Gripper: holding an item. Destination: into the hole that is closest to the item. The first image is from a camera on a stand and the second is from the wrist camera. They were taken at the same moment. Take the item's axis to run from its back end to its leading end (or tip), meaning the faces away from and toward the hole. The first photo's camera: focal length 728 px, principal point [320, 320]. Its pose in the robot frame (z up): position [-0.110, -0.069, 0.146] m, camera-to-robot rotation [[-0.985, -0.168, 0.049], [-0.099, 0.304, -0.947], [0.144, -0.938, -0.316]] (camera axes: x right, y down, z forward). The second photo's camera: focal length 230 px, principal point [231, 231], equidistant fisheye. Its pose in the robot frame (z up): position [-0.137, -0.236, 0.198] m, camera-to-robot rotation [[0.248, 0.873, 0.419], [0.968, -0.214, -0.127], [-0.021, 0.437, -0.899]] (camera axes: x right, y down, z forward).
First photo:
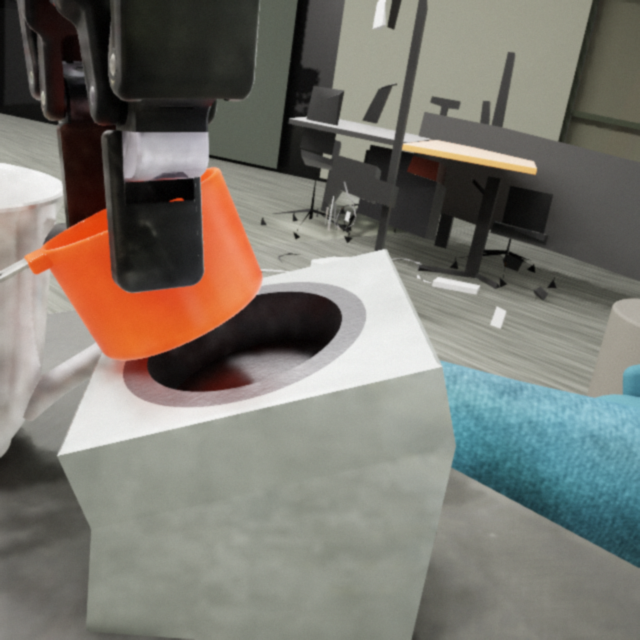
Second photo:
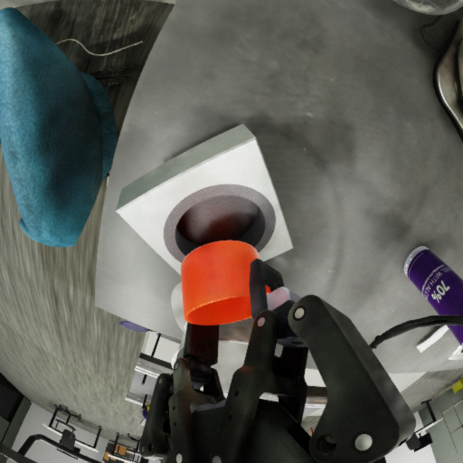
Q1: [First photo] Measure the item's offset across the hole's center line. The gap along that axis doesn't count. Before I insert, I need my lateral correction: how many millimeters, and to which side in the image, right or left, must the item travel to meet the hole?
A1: 14 mm, right
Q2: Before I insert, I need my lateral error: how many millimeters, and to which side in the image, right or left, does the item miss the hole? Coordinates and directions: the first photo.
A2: 14 mm, left
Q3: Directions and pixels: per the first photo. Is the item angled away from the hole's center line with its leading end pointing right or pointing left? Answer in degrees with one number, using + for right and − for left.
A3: +8.4
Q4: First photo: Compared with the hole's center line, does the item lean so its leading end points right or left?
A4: Right
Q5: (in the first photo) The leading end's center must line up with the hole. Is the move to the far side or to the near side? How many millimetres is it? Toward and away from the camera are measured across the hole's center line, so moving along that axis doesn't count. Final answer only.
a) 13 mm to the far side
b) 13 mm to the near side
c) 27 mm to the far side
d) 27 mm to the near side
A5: b
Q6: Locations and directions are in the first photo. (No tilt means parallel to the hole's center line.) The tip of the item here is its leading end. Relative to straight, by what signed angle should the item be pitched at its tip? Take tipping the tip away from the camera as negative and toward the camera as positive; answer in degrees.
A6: -6.4°
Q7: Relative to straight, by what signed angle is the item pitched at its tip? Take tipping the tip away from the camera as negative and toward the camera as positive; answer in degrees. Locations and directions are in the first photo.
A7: +6.4°
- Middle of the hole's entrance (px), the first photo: [244, 336]
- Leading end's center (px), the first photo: [186, 317]
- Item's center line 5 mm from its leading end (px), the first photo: [179, 302]
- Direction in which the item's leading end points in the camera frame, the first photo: [0.38, 0.86, 0.34]
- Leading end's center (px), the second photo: [219, 261]
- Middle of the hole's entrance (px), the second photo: [221, 233]
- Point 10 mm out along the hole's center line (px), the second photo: [224, 245]
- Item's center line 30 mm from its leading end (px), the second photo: [228, 304]
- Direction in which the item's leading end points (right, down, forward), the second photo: [-0.20, -0.79, 0.58]
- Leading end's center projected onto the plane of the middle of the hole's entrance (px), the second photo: [217, 254]
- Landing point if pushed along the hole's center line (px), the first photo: [192, 333]
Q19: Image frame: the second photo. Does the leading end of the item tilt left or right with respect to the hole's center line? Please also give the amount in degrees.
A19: Right, 2.1°
